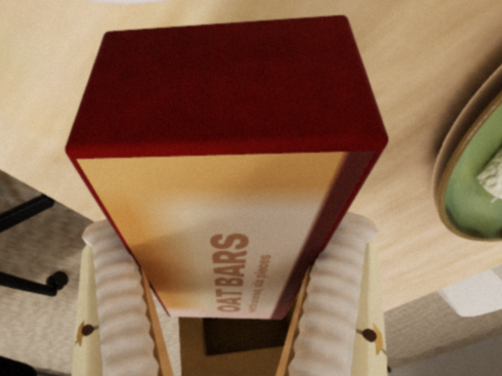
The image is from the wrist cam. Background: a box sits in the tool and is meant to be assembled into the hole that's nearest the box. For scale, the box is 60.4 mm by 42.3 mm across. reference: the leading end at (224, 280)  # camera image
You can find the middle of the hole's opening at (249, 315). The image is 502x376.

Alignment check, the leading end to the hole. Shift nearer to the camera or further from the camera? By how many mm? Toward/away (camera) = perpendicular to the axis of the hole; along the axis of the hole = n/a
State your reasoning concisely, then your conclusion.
Leading end at (224, 280), hole at (249, 315)
Gap along the axis ≈ 31.9 mm
Pushed straight in, it lands at (226, 310)
Its miss has a component of 5.3 px further from the camera
Scale that way ≈ 1.44 px/mm
Offset = 5.3 / 1.44 = 3.7 mm
=> Nearer, 3.7 mm
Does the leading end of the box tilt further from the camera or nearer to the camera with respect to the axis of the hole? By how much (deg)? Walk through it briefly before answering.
Leading end at (224, 280)
50 mm back along its center line: (223, 235)
If it were straight, that would be at (219, 213)
The difference has a component of 19.1 px nearer to the camera
At about 1.68 px/mm, that's 19.1 / 1.68 = 11.4 mm
Its tail end leans asin(11.4 / 50) = 13° that way, so its leading end points further from the camera
=> Further, 13°
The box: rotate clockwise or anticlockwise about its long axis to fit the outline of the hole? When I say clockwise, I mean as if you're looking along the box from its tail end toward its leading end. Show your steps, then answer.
Across its leading end, its midline runs from (170, 280) to (280, 281)
Matched to the hole, that would run from (170, 288) to (279, 273)
So it's rolled about 9° clockwise
=> Anticlockwise
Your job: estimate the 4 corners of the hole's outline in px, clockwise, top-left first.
(197, 292), (289, 280), (311, 342), (203, 356)
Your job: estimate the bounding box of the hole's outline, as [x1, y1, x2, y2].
[197, 280, 311, 356]
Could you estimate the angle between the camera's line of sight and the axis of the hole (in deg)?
29°
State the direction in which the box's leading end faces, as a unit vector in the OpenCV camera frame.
[0.09, 0.47, 0.88]
